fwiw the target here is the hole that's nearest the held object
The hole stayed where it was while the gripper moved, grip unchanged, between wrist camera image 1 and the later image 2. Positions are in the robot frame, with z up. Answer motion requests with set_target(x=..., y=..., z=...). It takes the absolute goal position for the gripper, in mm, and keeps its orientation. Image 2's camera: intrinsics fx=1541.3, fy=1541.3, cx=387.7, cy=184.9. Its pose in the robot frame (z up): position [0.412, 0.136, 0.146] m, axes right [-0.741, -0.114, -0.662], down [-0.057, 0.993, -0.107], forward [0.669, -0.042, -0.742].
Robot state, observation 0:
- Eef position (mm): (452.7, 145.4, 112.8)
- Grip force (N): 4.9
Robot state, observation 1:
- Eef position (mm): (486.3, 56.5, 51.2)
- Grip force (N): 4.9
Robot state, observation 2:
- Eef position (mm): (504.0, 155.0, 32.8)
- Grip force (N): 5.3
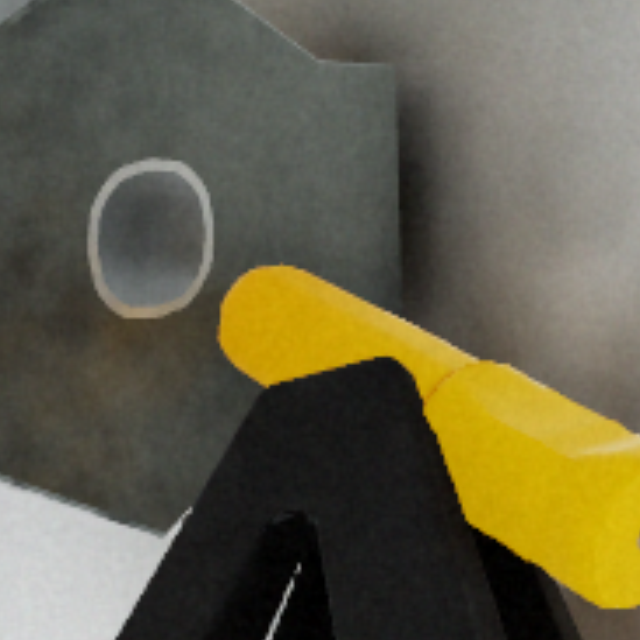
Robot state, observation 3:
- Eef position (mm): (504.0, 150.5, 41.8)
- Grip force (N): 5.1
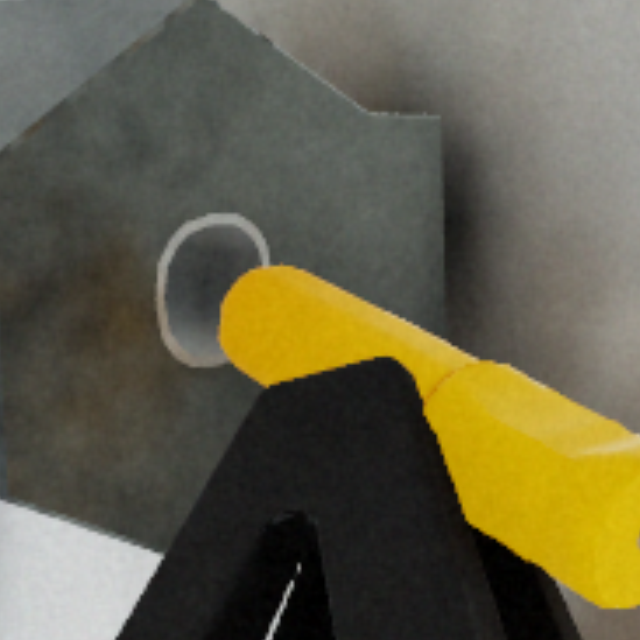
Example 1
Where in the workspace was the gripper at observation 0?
(452.7, 145.4, 112.8)
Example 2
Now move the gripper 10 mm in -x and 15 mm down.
set_target(x=494.0, y=150.5, z=26.8)
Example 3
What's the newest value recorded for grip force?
5.1 N
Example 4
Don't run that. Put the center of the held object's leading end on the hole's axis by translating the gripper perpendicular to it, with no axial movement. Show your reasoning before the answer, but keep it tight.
Now at (504.0, 150.5, 41.8)
Move by (0.0, -1.4, -0.5)
x: 504.0 + 0.0 = 504.0
y: 150.5 - 1.4 = 149.1
z: 41.8 - 0.5 = 41.3
=> set_target(x=504.0, y=149.1, z=41.3)
